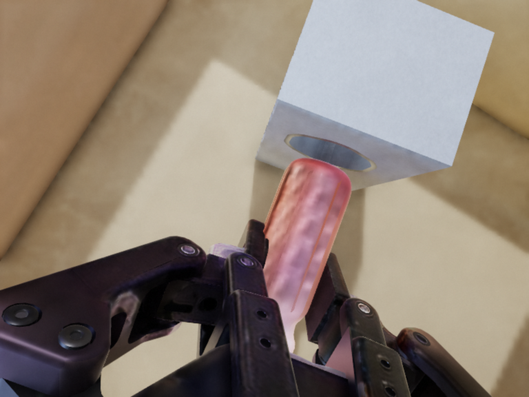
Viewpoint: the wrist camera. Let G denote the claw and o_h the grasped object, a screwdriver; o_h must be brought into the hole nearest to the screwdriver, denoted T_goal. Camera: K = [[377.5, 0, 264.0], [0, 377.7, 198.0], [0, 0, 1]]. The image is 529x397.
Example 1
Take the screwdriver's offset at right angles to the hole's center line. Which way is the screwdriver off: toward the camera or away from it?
Away from the camera, 4 mm.
